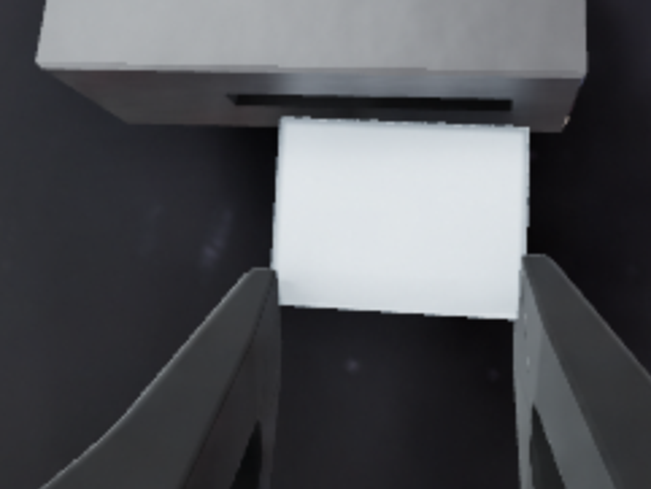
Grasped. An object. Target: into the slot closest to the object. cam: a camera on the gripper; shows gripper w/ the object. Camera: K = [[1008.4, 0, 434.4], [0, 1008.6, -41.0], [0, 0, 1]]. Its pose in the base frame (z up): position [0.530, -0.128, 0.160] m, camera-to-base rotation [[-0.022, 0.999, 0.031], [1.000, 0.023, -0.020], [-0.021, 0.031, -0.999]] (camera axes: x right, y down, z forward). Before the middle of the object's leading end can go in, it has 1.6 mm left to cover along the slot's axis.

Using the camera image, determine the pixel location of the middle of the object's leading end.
[404, 122]
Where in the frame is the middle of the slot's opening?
[370, 102]
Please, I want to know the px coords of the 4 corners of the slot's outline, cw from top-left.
[223, 93], [513, 98], [511, 111], [235, 105]
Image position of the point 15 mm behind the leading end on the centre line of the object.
[398, 262]
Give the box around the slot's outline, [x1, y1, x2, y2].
[223, 93, 513, 111]
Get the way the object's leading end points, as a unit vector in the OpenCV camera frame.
[0.04, -0.99, 0.14]
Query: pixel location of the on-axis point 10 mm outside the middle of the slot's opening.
[365, 195]
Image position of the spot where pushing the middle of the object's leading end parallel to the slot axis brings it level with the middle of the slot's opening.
[404, 108]
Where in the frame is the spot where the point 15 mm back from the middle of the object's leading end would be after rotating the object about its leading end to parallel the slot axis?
[398, 263]
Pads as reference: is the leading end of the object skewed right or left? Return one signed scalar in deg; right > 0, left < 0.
1
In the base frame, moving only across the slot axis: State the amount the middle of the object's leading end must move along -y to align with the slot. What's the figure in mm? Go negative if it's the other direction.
3.7
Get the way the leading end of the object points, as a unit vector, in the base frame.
[-0.98, 0.01, -0.18]
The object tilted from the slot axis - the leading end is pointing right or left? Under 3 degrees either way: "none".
none
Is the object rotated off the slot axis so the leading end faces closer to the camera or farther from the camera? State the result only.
Closer
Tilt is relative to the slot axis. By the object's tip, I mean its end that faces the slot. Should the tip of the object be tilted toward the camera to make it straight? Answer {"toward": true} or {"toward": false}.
{"toward": false}
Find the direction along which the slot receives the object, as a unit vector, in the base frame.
[-0.92, 0.00, -0.39]
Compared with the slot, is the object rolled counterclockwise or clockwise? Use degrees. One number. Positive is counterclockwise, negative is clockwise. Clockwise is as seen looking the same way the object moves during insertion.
4
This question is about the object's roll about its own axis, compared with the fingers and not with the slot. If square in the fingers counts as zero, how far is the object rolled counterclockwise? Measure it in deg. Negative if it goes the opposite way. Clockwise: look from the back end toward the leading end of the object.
8
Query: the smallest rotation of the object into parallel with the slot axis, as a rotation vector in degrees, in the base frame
[0, -13, 1]
